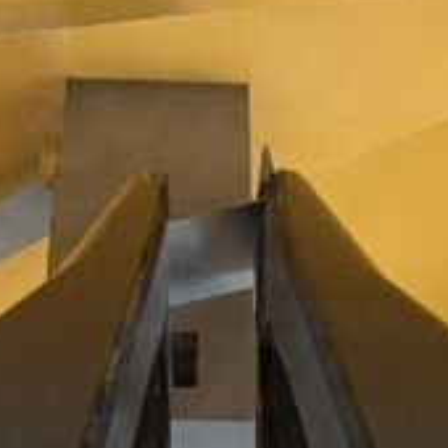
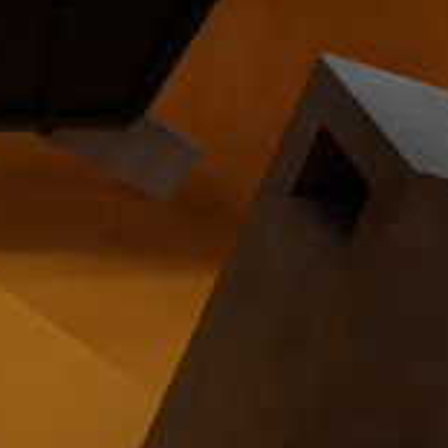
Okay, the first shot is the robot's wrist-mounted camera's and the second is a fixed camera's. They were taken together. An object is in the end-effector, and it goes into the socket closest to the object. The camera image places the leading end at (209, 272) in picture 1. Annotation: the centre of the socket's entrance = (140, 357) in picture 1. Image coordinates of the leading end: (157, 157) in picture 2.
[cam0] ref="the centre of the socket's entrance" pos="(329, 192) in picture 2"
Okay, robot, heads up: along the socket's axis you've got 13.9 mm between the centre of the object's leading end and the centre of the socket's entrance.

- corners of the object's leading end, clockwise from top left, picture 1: (152, 261), (253, 238), (266, 283), (163, 307)
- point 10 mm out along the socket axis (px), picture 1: (140, 315)
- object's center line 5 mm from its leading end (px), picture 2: (114, 134)
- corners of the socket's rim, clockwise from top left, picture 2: (322, 122), (372, 189), (336, 267), (289, 194)
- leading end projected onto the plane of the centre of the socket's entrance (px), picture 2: (289, 189)
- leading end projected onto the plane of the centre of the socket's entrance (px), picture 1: (203, 333)
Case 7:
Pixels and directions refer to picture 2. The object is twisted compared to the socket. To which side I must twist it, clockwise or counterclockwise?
Clockwise
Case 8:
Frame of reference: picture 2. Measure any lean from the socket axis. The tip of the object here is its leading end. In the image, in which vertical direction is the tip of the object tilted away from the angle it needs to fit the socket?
Down
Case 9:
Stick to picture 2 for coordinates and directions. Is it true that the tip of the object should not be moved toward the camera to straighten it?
No
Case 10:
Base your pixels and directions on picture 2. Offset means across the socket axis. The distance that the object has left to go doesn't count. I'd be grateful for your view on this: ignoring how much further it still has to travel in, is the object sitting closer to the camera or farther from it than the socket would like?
farther
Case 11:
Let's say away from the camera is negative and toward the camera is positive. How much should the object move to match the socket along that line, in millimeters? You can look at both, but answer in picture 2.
+9.0 mm
